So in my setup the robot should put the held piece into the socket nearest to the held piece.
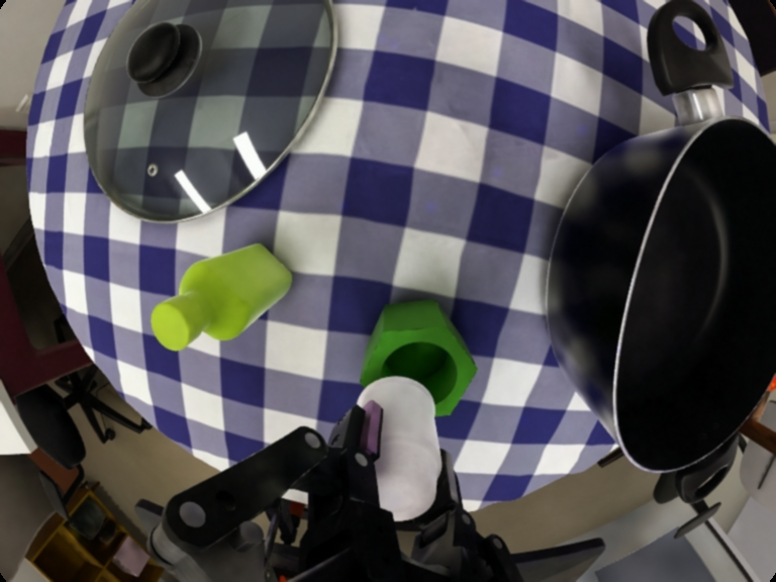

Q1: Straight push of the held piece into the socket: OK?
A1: Not yet. Swing the held piece's back end 4.2° further from the camera, pivoting on its leading end. Move the held piece 15 mm to the right and 13 mm nearer to the camera. Then guide it straight in.
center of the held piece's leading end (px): (395, 411)
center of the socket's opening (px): (419, 377)
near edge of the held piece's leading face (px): (392, 376)
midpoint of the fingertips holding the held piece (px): (399, 437)
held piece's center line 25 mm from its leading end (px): (395, 436)
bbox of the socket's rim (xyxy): [380, 342, 457, 408]
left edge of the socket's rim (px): (380, 379)
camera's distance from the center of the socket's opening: 19.5 cm
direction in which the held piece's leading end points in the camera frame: [0.01, -0.18, 0.98]
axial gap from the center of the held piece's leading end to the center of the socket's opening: 15 mm
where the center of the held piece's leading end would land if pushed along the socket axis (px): (395, 397)
